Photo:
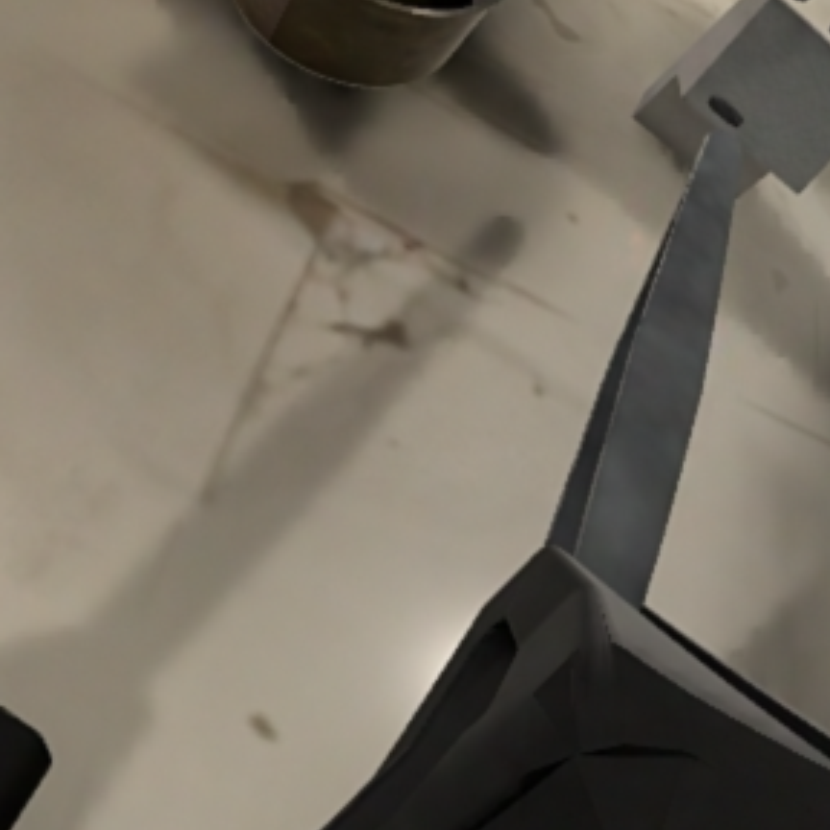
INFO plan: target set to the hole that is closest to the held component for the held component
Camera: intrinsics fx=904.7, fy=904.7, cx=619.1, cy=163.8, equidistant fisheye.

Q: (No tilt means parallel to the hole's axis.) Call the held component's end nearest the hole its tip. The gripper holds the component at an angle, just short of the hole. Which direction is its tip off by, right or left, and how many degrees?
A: Right, 10.8 degrees
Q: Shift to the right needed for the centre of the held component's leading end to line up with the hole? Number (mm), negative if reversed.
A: 2.5
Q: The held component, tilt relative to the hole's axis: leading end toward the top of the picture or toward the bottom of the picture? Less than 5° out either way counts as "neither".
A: Up
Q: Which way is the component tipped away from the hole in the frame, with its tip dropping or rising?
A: rising
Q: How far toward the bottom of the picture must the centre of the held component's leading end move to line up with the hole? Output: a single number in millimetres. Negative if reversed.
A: 0.5
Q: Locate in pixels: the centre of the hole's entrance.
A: (725, 111)
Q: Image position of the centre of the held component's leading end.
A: (726, 139)
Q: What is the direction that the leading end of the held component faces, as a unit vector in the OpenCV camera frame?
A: [0.22, -0.41, 0.88]
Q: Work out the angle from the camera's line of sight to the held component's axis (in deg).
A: 23.9°
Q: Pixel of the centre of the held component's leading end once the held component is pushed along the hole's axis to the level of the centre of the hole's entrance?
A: (717, 109)
